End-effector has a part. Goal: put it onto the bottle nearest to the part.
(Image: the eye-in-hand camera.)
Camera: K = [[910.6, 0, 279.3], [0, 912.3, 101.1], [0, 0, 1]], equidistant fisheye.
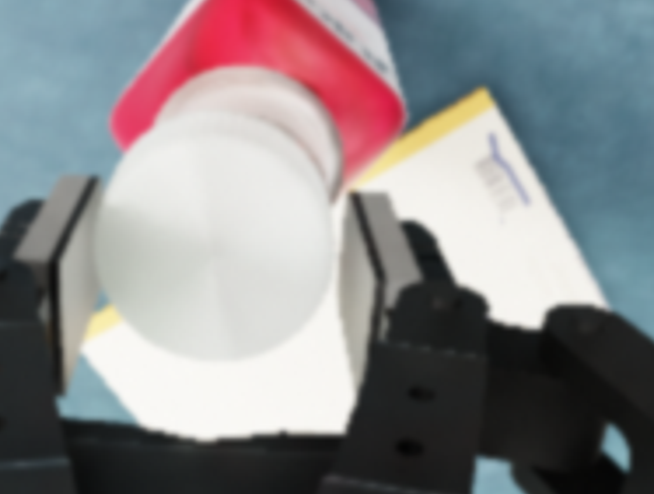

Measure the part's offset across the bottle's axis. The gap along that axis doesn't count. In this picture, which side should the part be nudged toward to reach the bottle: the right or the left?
It should be nudged toward the right.
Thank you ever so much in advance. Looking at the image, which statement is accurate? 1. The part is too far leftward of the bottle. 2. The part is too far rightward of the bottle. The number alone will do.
1
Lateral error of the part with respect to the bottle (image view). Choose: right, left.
Left
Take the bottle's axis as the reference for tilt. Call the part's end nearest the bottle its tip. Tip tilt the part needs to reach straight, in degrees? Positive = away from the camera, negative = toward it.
-6°
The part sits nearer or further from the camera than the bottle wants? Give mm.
Further, 2.4 mm.
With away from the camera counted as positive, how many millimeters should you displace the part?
-2.4 mm
